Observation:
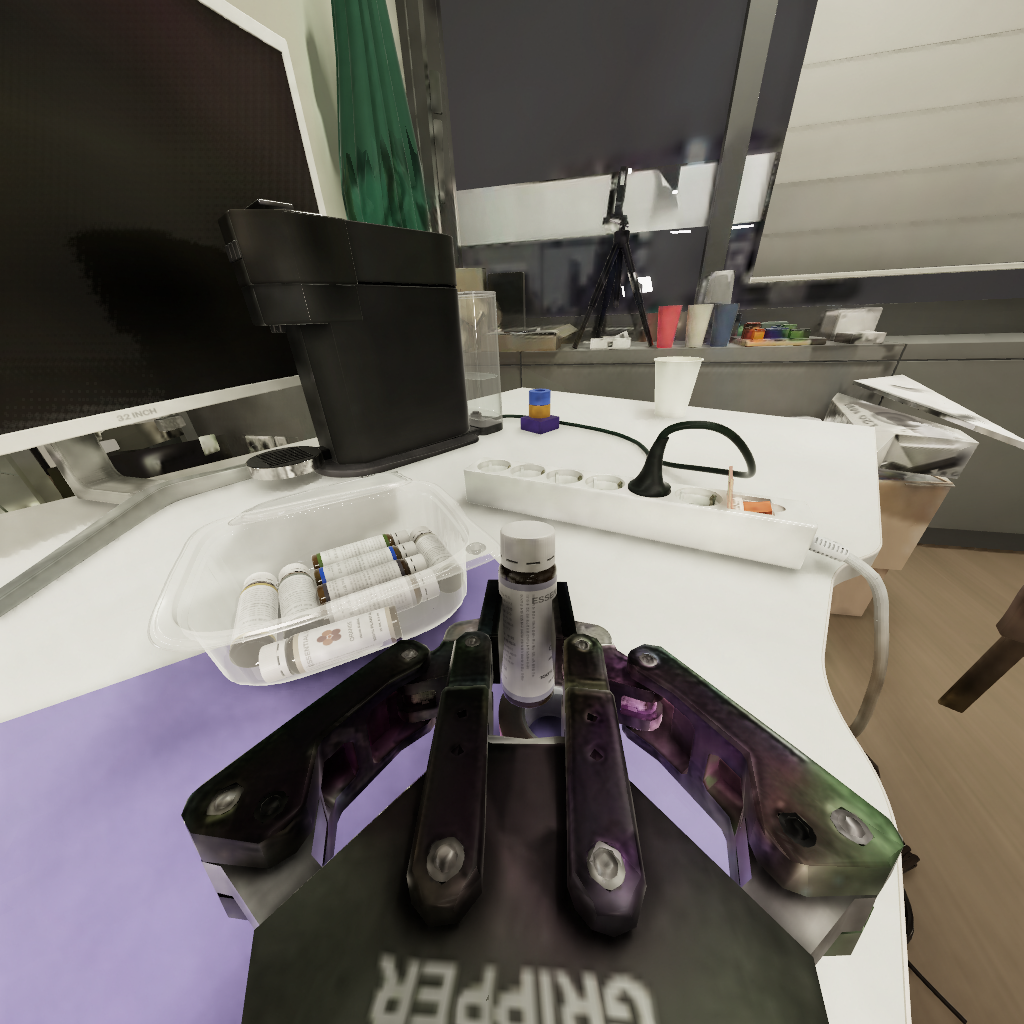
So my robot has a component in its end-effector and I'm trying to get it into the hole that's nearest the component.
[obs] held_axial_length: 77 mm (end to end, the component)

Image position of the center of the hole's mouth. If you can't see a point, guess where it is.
(553, 712)

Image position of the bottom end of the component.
(527, 688)

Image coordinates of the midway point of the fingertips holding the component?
(527, 600)

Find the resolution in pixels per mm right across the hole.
2.2

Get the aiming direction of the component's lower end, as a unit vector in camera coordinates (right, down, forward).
[0.02, 0.95, 0.30]

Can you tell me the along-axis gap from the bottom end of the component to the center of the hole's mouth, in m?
0.016

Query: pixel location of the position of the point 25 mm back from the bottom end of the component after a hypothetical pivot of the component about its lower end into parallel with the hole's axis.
(527, 650)

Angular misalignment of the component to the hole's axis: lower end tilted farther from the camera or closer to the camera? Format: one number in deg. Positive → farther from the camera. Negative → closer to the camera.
-11

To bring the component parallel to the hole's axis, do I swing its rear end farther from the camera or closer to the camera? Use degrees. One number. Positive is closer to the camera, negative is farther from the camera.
11

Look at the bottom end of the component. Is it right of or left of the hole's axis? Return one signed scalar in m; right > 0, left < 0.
-0.012

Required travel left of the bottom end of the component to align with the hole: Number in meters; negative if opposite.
-0.012
